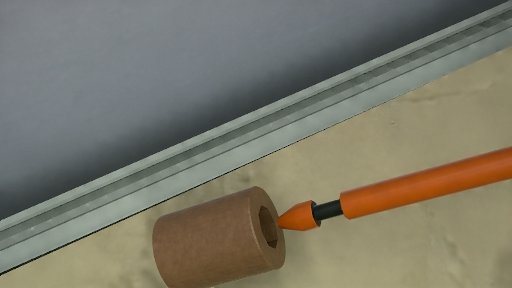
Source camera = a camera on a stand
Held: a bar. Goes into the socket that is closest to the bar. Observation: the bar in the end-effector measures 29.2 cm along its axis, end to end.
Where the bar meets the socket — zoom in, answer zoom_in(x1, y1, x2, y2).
zoom_in(240, 138, 390, 288)
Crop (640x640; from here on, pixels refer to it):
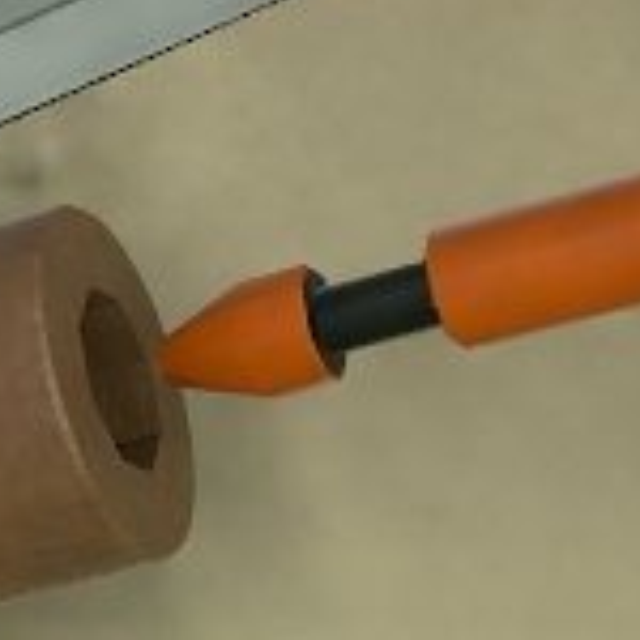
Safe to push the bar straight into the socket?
Yes. It's lined up and straight, so guide it straight in.
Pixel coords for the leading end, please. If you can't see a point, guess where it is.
(164, 364)
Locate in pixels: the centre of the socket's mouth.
(121, 379)
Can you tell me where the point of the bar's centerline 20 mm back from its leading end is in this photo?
(396, 303)
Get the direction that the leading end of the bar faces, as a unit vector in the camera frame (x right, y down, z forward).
[-0.89, 0.28, 0.35]
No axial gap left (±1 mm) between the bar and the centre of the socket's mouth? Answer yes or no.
No
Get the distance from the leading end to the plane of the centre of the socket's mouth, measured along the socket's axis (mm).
3.9
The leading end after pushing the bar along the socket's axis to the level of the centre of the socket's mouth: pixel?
(121, 377)
